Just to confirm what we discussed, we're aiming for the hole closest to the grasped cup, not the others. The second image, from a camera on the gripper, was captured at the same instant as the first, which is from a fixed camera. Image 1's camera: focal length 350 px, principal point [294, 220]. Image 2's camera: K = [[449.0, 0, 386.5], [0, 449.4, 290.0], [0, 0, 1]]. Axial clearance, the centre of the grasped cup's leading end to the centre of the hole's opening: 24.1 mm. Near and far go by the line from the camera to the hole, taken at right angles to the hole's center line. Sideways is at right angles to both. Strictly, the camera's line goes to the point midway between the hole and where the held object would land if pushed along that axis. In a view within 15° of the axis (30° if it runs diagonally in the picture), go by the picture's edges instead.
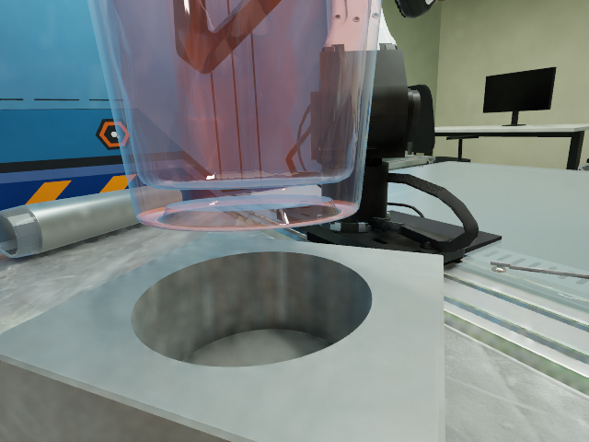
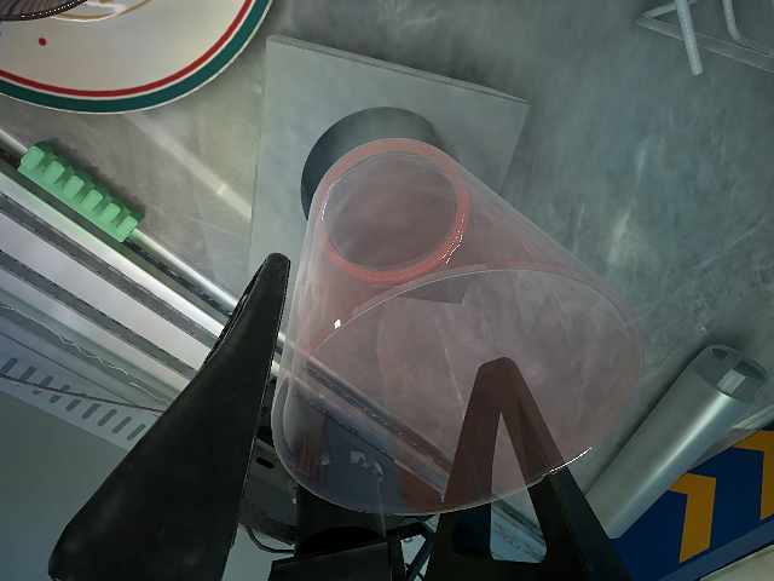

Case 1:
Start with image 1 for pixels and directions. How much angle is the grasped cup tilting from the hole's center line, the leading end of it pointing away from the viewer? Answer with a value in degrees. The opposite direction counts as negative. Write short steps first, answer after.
If it were straight, the grasped cup would be seen about 76° from end-on
It's seen about 83° from end-on
Its back end leans 83 - 76 = 7° away from the viewer, so its leading end points toward the viewer
So: -7
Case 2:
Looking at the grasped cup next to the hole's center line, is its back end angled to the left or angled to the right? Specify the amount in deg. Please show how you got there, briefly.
Leading end at [252, 213]
50 mm back along its center line: [242, 27]
If it were straight, that would be at [239, 20]
The difference has a component of 3.4 px to the right
At about 3.9 px/mm, that's 3.4 / 3.9 = 0.9 mm
Its back end leans asin(0.9 / 50) = 1° that way, so its leading end points to the left
So: right, 1 deg
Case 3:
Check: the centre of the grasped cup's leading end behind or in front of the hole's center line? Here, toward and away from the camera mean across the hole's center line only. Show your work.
Image 1: leading end at [252, 213], hole at [255, 291]
Image 2: leading end at [391, 216], hole at [383, 194]
Let g be the gap along the axis, d the offset away from image 1's camera, and s the offset to the right in image 1
s ≈ 0.6 mm
In image 1 it looks 22.0 mm out along the axis: 0.9 g + 0.44 d = 22.0
In image 2 it looks 9.0 mm out along the axis: 0.34 g + 0.94 d - 0.09 s = 9.0
Solving: g = 24.0 mm, d = 1.0 mm
So: behind
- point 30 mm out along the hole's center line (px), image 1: [248, 193]
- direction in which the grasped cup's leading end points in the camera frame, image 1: [0.03, 0.99, 0.15]
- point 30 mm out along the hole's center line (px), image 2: [394, 220]
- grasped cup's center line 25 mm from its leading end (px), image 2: [403, 251]
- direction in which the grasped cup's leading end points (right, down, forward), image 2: [-0.16, -0.59, 0.79]
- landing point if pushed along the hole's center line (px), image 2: [382, 196]
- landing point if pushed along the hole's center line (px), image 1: [257, 289]
